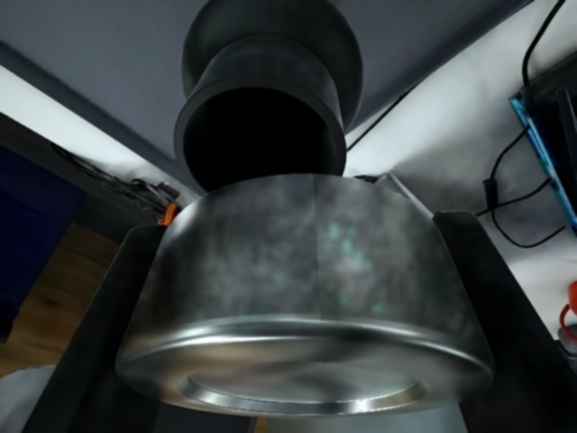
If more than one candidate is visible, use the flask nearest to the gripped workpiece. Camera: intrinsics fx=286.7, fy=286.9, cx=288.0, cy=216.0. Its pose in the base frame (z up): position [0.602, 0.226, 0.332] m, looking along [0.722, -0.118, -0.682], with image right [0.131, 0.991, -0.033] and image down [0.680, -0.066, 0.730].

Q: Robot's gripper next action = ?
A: Move the gripped workpiece 12.0 mm left and 2.7 mm towards the camera. Then guide it straight on.
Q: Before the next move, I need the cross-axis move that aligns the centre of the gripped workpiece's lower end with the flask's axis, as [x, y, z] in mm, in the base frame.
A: [-5.2, -11.1, 0.0]
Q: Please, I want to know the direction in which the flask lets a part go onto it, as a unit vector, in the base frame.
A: [0.00, 0.00, -1.00]
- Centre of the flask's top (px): (260, 163)
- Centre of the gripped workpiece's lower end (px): (300, 274)
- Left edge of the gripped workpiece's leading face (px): (165, 266)
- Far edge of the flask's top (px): (259, 220)
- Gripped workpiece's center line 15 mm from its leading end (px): (301, 347)
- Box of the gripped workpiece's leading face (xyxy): [162, 171, 443, 324]
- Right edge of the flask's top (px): (345, 170)
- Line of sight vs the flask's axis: 37.1°
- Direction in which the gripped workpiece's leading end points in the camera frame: [0.02, -0.75, 0.66]
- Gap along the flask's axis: 34.4 mm
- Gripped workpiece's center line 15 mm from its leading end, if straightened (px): (299, 346)
